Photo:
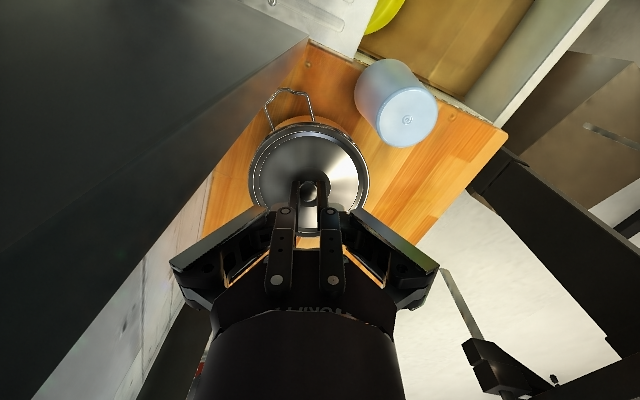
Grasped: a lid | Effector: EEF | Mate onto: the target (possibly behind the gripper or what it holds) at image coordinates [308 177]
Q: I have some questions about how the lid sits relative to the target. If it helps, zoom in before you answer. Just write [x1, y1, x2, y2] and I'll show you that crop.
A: [200, 70, 420, 290]
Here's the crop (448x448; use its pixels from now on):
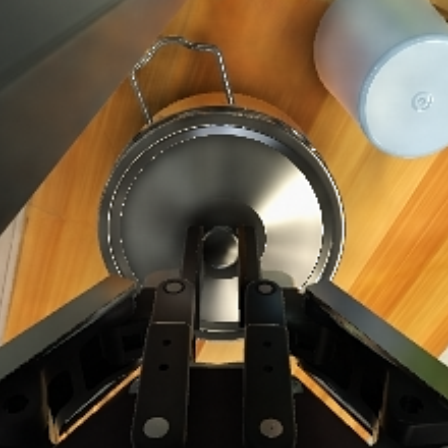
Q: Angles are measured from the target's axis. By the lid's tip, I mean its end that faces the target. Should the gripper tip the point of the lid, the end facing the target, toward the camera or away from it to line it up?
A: Toward the camera
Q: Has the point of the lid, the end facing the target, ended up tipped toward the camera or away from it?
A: Away from it
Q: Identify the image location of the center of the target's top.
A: (221,219)
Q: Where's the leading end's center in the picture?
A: (222,235)
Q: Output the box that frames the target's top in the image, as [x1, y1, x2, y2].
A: [104, 106, 336, 307]
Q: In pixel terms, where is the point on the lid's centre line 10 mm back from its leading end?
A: (221,245)
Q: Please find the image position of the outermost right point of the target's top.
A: (336,224)
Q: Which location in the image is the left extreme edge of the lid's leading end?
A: (99,230)
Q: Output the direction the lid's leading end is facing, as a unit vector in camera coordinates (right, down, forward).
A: [-0.01, -0.44, 0.90]
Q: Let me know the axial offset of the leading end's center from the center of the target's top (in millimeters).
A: 12.0
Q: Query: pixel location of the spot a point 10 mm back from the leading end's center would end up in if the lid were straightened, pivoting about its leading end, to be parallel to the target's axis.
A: (221,249)
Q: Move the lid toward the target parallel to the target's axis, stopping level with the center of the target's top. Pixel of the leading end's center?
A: (222,220)
